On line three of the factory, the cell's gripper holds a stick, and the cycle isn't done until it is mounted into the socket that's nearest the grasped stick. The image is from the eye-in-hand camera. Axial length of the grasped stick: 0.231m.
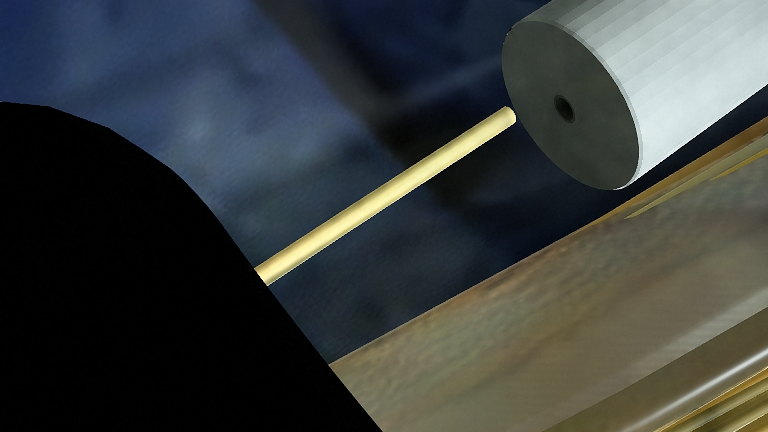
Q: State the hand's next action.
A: Swing the stick's rear end 4.6 degrees farther from the camera, pivoting on its leading end. Shift the stick 5.2 mm down in the image and 3.7 mm farther from the camera. Then push it straight in.

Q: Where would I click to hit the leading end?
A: x=509, y=114

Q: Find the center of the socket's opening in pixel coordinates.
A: x=564, y=109

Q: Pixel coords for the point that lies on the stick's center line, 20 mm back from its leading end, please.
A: x=430, y=167

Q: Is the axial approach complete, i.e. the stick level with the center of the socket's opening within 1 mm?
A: no

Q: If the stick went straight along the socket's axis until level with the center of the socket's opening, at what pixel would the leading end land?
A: x=558, y=82
